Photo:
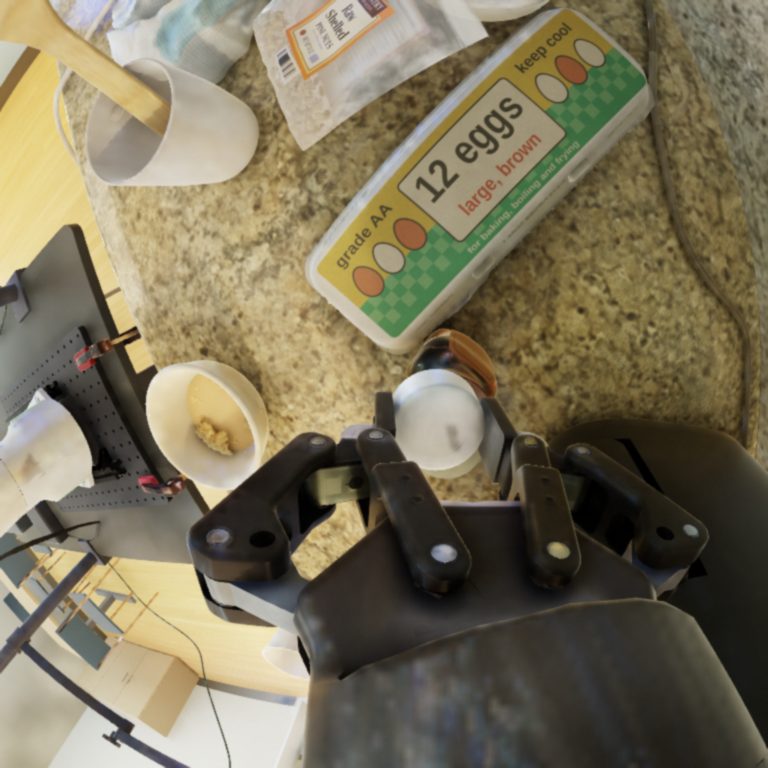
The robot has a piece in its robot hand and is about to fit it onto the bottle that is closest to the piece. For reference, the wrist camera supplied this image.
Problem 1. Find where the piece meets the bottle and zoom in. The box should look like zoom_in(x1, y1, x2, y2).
zoom_in(330, 310, 570, 550)
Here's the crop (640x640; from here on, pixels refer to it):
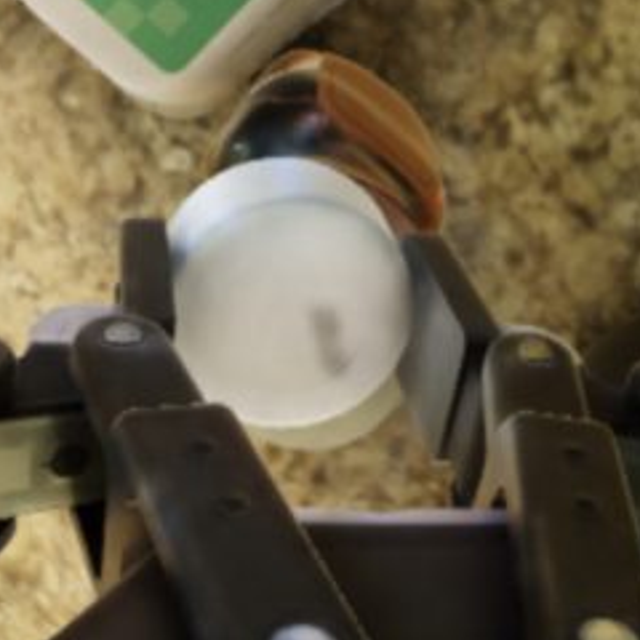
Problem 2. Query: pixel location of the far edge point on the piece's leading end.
(265, 381)
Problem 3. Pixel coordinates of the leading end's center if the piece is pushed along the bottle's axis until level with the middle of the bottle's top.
(279, 257)
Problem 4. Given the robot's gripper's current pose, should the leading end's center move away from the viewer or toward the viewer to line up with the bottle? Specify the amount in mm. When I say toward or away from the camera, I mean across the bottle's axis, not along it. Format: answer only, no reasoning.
away, 23 mm
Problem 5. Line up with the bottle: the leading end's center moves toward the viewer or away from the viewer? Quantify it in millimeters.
away, 23 mm
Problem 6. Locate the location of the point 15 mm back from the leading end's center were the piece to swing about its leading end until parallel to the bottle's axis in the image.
(269, 317)
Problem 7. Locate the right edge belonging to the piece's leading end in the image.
(393, 281)
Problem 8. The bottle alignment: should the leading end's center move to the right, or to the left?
right
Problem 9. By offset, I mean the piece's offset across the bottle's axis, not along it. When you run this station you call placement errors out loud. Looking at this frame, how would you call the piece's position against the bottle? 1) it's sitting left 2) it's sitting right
1
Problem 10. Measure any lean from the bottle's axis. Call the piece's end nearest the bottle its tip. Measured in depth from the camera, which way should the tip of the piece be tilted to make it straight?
Toward the camera
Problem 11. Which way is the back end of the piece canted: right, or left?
It's canted right.
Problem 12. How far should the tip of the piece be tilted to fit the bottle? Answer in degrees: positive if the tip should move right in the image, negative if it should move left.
+10°
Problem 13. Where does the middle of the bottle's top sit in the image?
(306, 373)
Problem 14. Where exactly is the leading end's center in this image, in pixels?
(277, 274)
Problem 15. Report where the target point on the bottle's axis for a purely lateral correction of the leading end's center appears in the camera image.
(304, 392)
